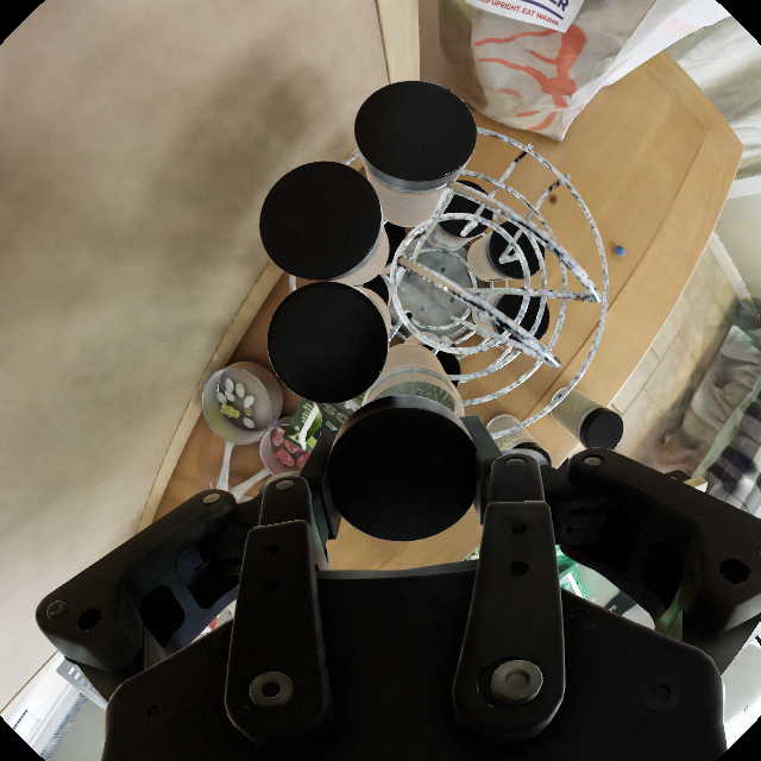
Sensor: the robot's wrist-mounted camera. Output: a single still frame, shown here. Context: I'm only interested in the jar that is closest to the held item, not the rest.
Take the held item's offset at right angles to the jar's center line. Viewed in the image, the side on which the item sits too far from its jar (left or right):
Left
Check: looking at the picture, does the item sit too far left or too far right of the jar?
Too far left
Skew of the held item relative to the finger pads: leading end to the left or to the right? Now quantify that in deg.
Left, 1°
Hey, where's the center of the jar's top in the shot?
(412, 419)
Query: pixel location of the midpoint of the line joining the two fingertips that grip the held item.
(402, 447)
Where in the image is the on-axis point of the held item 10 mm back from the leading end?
(403, 478)
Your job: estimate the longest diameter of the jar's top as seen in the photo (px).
105 px
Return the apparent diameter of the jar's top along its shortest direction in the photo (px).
98 px
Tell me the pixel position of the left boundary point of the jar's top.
(359, 423)
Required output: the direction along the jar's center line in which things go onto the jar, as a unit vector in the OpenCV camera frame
[0.05, -0.24, 0.97]
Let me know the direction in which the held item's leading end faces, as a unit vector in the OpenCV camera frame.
[0.03, -0.24, 0.97]
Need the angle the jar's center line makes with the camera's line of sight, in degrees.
20°
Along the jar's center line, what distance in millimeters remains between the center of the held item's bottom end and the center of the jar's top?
38.2 mm
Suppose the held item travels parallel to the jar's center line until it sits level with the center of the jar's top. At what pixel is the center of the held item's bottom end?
(401, 420)
